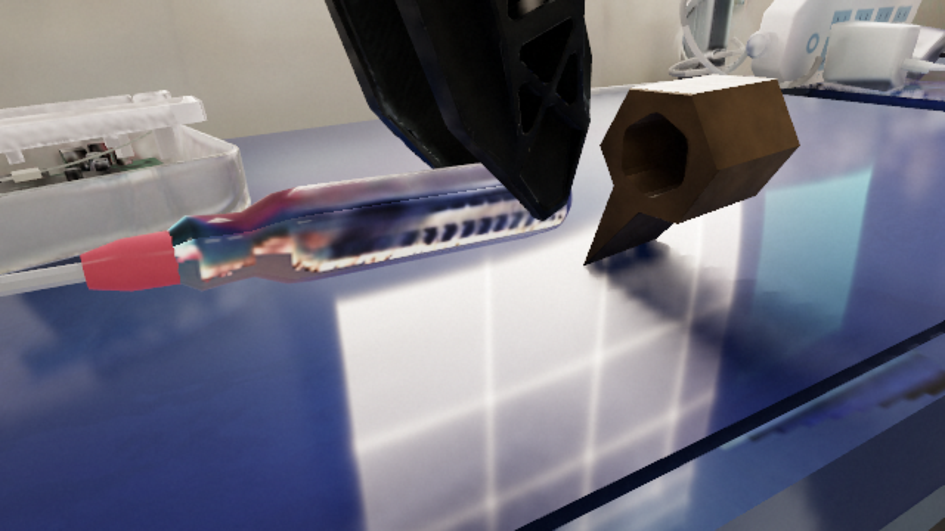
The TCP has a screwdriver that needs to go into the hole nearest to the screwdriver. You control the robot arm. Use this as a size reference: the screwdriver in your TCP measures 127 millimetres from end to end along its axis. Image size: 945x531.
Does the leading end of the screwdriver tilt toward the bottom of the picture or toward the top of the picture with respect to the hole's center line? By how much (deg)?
down, 4 degrees

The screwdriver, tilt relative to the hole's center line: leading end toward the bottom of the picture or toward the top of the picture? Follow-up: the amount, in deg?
down, 4 degrees

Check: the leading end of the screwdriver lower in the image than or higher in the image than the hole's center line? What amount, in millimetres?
lower, 2.6 mm

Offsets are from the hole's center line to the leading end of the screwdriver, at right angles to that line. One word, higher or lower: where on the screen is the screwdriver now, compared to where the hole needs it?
lower

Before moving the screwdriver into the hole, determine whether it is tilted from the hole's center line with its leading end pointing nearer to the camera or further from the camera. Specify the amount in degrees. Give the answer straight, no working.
further, 1 degree
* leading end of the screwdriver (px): (555, 192)
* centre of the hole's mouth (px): (652, 156)
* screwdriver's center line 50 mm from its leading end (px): (346, 228)
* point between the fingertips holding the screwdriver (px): (515, 205)
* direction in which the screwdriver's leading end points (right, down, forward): [0.83, -0.20, 0.52]
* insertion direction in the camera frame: [0.82, -0.27, 0.50]
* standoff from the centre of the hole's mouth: 33.7 mm
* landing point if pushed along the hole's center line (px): (653, 166)
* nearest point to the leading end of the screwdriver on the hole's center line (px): (554, 181)
